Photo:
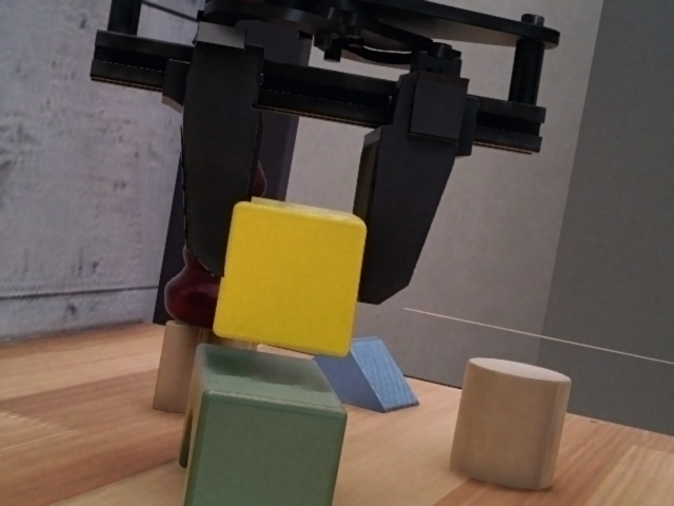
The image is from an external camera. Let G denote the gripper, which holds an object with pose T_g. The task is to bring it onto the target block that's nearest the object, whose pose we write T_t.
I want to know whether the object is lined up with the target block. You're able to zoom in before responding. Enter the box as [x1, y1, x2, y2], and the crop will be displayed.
[130, 130, 460, 460]
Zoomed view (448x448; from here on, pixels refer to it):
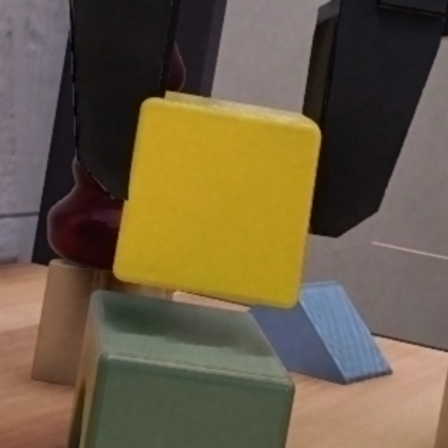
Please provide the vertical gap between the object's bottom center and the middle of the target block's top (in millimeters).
8.3 mm
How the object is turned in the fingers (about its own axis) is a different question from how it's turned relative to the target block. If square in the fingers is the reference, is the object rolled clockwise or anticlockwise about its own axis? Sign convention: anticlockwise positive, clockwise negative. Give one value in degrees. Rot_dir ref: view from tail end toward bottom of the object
-7
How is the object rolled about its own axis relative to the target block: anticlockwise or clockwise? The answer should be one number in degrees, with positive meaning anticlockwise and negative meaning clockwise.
-7
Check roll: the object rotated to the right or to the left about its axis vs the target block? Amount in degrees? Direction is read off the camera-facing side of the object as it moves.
Left, 7°
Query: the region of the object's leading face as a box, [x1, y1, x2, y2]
[110, 255, 296, 311]
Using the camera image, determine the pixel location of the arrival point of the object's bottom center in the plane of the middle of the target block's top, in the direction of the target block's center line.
(198, 331)
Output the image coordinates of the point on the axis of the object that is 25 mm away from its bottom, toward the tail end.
(232, 131)
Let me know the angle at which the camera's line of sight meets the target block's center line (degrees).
81°
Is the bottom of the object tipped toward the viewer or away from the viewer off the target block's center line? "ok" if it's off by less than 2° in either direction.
ok
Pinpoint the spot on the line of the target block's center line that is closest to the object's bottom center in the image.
(194, 280)
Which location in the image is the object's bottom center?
(207, 282)
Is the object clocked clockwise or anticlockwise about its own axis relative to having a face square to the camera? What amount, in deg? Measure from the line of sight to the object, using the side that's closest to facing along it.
Clockwise, 1°
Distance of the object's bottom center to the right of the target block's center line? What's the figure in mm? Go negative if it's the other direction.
2.2
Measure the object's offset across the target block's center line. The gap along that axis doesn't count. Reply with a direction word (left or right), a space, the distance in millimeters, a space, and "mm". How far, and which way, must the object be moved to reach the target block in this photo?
left 2.2 mm
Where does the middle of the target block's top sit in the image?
(185, 329)
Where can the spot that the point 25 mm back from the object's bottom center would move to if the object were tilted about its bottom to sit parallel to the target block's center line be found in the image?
(233, 131)
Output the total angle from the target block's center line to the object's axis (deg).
1°
